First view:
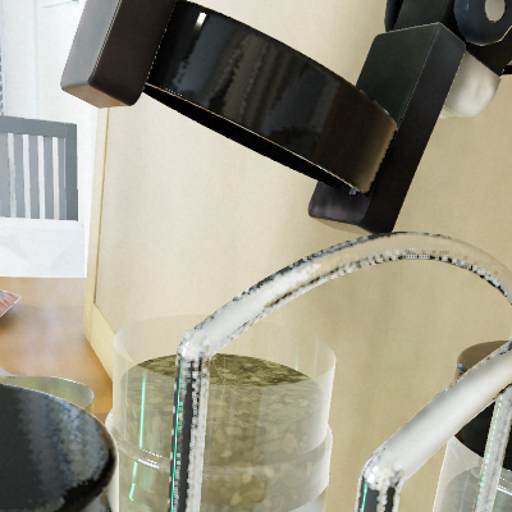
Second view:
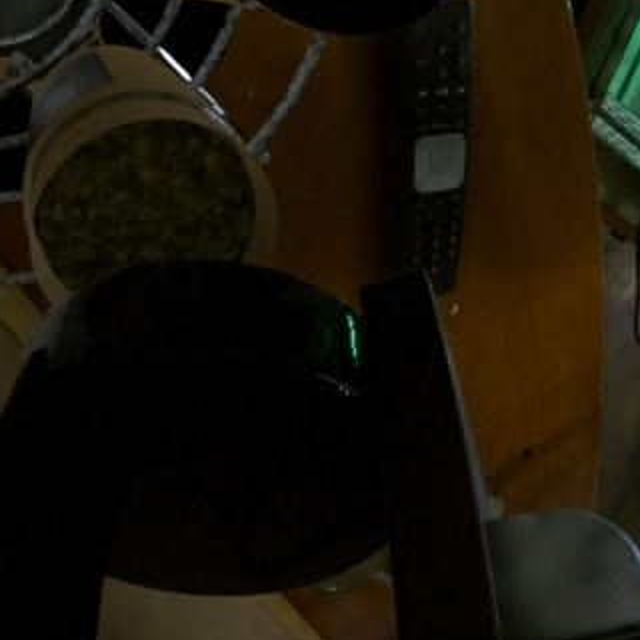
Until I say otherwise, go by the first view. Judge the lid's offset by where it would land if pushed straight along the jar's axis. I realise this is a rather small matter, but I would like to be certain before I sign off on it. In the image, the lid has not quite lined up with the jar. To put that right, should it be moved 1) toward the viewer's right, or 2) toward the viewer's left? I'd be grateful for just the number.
2
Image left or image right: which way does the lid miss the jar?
Image right
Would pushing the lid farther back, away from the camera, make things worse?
Yes
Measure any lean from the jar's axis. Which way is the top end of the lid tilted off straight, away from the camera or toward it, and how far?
Away from the camera, 7 degrees
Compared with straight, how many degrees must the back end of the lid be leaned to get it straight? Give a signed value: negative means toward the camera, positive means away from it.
-7°
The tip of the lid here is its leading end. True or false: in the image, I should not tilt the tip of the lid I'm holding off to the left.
True
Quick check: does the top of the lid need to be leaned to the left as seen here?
Yes.
